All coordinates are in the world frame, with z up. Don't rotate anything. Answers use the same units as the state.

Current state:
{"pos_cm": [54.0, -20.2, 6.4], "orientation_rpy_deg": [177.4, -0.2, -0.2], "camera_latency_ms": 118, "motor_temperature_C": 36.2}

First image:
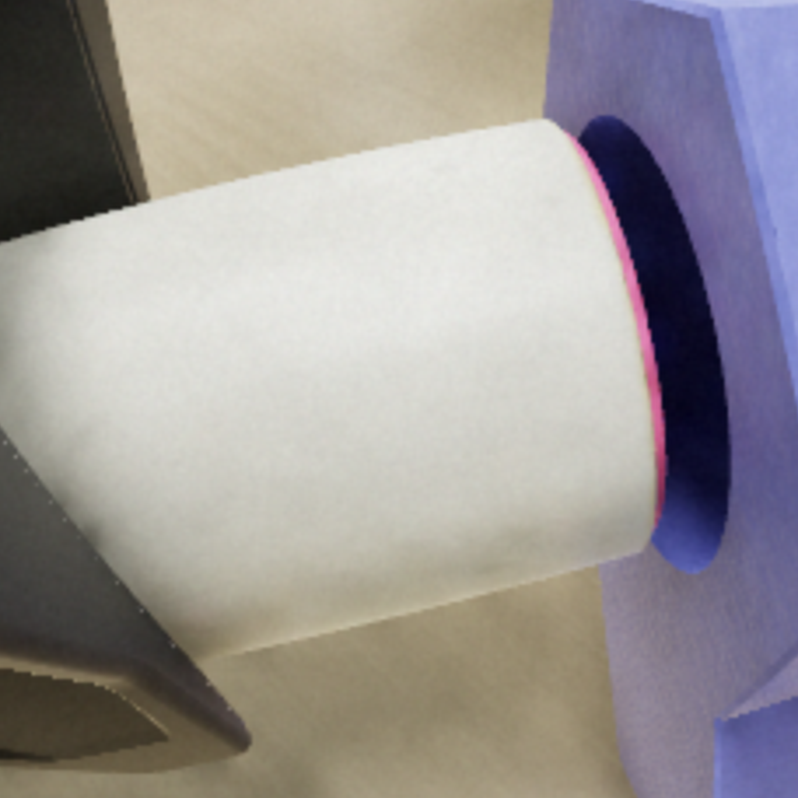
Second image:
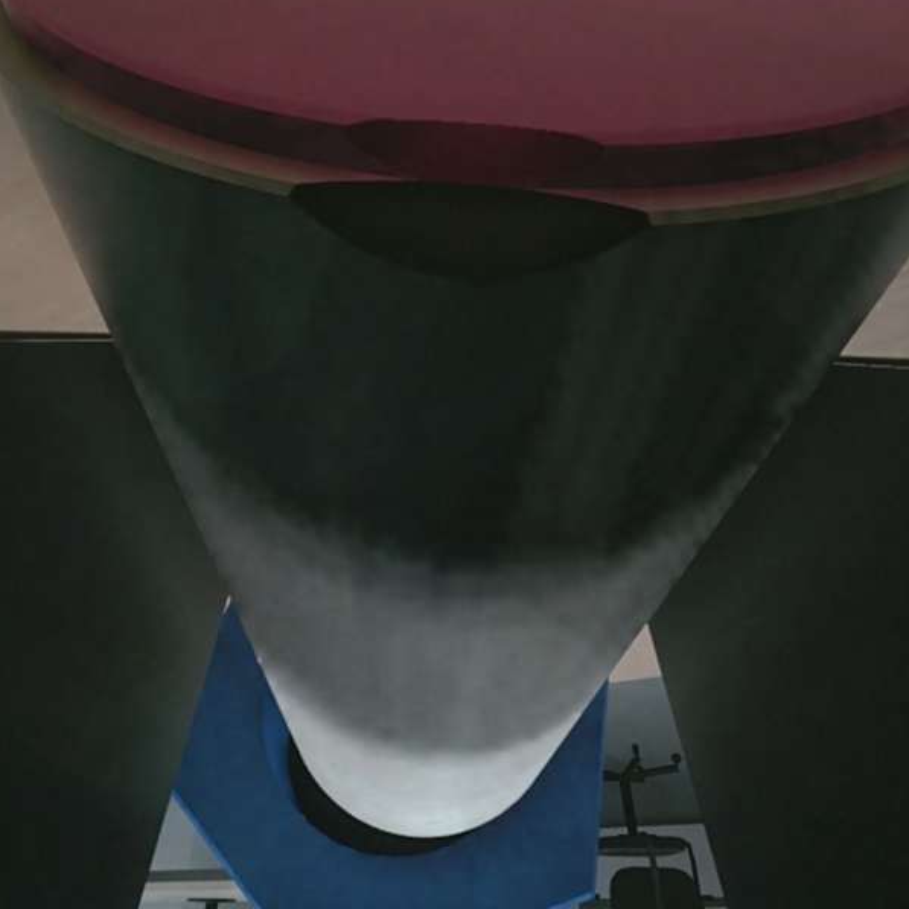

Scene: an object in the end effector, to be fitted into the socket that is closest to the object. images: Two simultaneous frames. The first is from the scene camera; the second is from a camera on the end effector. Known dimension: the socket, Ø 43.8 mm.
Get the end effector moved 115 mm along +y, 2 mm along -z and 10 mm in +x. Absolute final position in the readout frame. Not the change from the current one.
[55.0, -8.7, 6.2]
